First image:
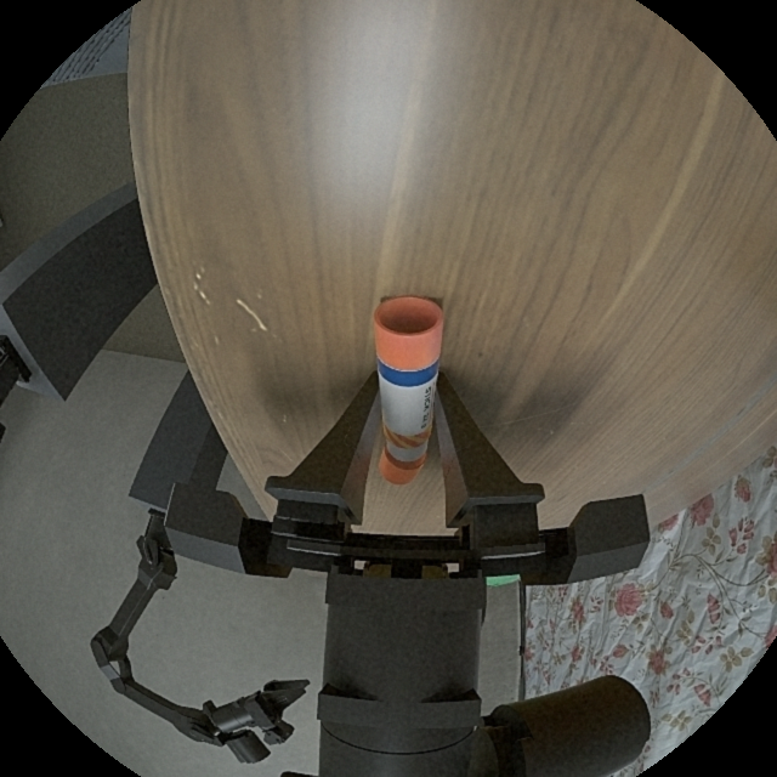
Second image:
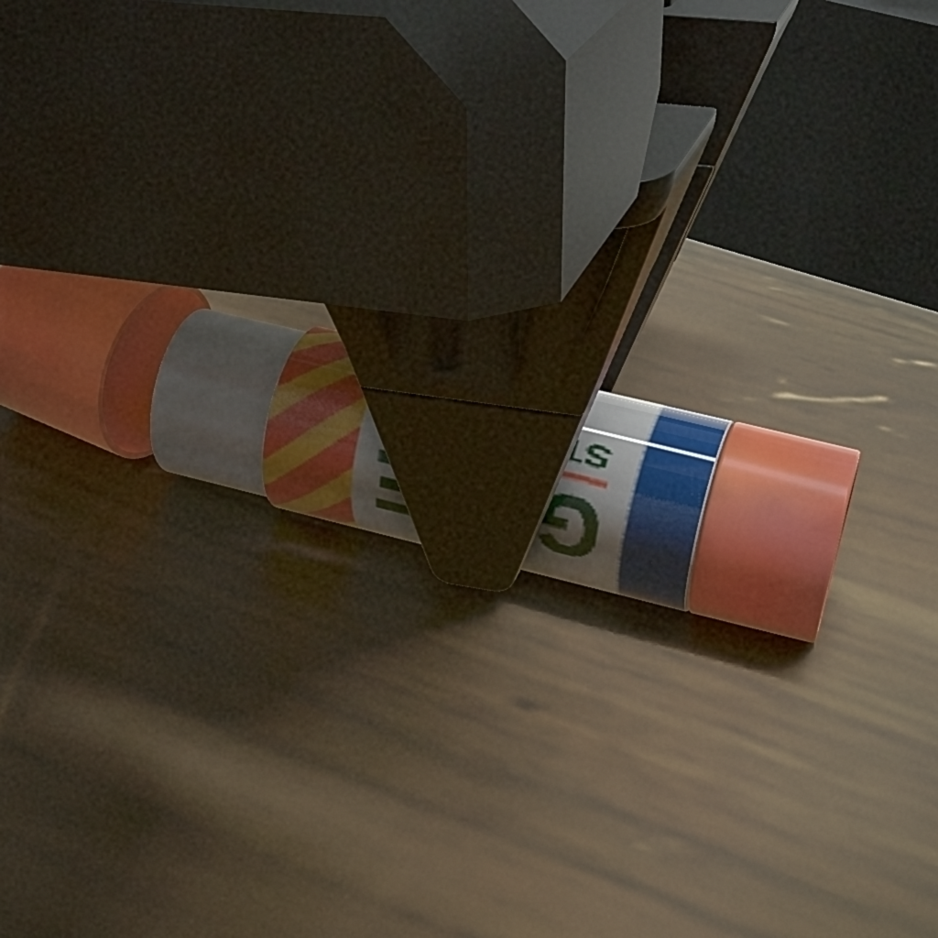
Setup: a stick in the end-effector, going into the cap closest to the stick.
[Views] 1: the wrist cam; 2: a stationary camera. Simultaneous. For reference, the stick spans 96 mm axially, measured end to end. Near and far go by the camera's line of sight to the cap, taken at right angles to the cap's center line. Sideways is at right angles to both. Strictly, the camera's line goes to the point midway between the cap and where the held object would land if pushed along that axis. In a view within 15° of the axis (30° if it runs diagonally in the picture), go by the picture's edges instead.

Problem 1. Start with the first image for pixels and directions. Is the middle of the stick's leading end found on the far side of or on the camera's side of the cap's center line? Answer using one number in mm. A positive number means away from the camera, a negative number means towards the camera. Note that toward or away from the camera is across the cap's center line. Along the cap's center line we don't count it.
1.4
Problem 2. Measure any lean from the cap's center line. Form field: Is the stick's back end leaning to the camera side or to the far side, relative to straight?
The back end leans 5° to the camera side.
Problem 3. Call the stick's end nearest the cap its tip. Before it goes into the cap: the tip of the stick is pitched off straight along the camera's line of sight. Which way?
Away from the lens
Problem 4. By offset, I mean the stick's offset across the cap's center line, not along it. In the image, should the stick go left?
No
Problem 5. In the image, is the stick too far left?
Yes
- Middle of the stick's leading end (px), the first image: (407, 444)
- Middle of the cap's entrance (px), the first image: (406, 450)
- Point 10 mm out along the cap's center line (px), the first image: (409, 442)
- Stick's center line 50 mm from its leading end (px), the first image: (408, 391)
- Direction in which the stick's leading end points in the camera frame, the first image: [0.04, 0.65, 0.76]
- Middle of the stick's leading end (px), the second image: (187, 390)
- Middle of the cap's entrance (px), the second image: (159, 371)
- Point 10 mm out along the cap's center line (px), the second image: (214, 392)
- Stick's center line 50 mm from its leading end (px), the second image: (512, 468)
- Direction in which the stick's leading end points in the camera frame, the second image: [-0.95, -0.23, 0.22]
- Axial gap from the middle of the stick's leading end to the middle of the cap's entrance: 5.0 mm
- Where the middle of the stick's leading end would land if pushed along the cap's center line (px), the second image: (161, 379)
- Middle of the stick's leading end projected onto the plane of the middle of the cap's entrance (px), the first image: (405, 448)
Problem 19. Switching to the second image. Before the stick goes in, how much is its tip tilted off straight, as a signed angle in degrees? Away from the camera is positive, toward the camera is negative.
-10°
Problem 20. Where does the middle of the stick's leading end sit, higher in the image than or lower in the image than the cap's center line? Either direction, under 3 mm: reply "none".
none
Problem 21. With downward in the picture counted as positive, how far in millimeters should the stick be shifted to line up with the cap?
-1.1 mm
